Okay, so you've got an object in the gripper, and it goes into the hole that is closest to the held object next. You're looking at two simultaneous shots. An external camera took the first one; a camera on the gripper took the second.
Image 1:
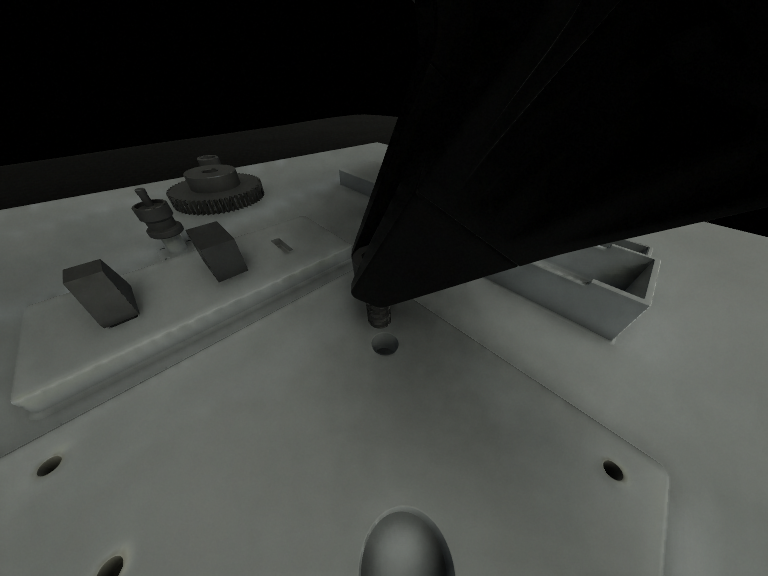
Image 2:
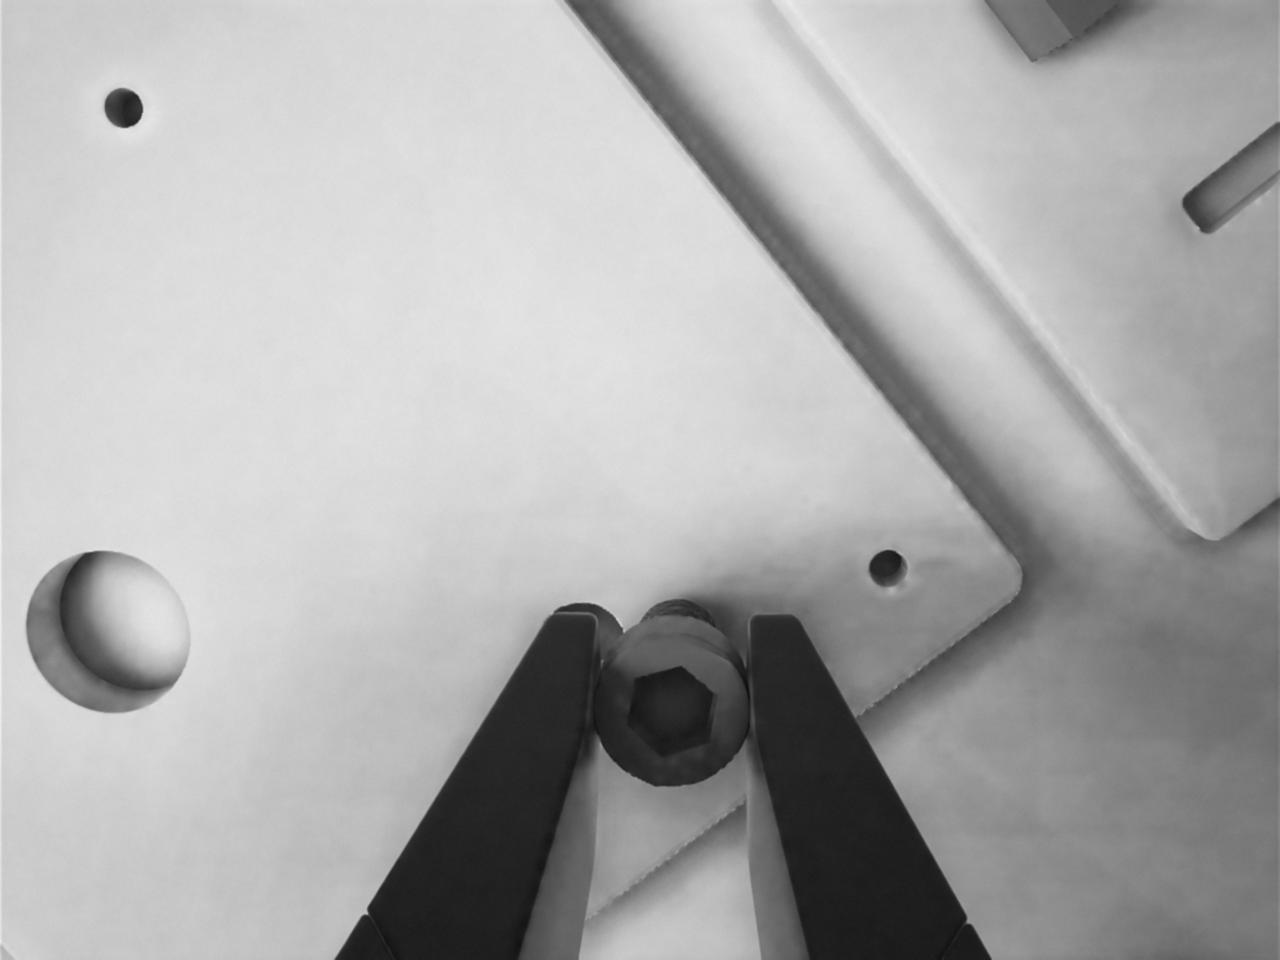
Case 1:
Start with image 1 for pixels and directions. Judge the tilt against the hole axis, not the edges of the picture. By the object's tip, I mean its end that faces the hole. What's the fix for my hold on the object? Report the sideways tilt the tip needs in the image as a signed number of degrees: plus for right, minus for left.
-4°

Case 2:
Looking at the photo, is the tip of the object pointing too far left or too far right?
It's pointing too far right.

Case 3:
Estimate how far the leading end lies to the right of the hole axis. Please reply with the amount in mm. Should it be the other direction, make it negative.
-2.1

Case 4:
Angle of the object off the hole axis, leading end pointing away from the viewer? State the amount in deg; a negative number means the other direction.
0

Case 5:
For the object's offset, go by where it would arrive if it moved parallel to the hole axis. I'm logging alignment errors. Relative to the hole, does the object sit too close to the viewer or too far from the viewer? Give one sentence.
It sits too far from the viewer.

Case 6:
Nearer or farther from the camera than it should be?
farther
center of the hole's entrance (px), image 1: (384, 343)
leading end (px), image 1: (379, 320)
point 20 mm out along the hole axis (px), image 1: (386, 300)
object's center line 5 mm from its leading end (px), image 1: (378, 310)
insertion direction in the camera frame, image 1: [-0.02, 0.74, 0.67]
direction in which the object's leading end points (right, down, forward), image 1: [0.04, 0.75, 0.66]
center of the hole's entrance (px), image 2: (582, 645)
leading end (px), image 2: (677, 638)
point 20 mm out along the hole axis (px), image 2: (560, 708)
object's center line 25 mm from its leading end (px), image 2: (672, 701)
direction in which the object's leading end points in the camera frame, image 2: [0.04, -0.10, 0.99]
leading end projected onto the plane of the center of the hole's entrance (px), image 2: (677, 637)
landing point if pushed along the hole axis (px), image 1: (379, 321)
